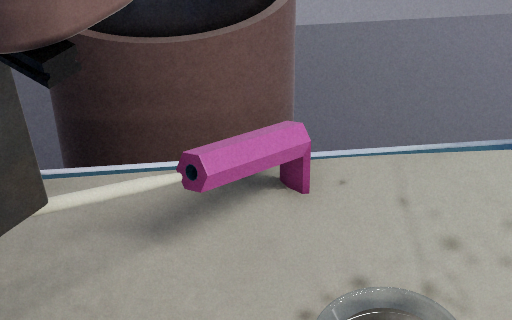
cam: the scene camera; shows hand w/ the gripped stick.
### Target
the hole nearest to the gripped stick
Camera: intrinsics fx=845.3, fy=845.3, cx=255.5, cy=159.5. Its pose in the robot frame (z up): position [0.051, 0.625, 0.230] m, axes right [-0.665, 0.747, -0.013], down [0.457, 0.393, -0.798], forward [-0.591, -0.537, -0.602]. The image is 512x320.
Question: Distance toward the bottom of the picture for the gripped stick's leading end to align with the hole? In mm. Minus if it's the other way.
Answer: -0.2

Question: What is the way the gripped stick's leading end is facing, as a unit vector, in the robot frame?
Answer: [-0.93, 0.01, -0.36]

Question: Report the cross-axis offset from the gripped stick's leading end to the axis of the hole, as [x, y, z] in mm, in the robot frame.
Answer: [-0.1, 0.1, 0.4]

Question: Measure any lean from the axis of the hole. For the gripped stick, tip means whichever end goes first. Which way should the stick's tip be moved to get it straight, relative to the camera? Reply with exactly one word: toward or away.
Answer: toward

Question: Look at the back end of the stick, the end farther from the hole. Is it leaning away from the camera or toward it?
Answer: Toward it

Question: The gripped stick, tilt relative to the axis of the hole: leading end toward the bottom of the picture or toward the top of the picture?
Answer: down

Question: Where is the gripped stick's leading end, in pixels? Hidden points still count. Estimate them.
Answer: x=179, y=177

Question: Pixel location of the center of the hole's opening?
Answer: x=191, y=172

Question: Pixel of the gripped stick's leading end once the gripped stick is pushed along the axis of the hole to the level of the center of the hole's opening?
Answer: x=191, y=173

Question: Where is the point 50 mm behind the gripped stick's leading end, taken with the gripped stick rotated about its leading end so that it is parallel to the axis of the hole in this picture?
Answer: x=64, y=215

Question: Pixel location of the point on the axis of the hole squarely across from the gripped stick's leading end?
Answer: x=180, y=176

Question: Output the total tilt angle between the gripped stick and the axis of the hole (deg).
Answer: 5°
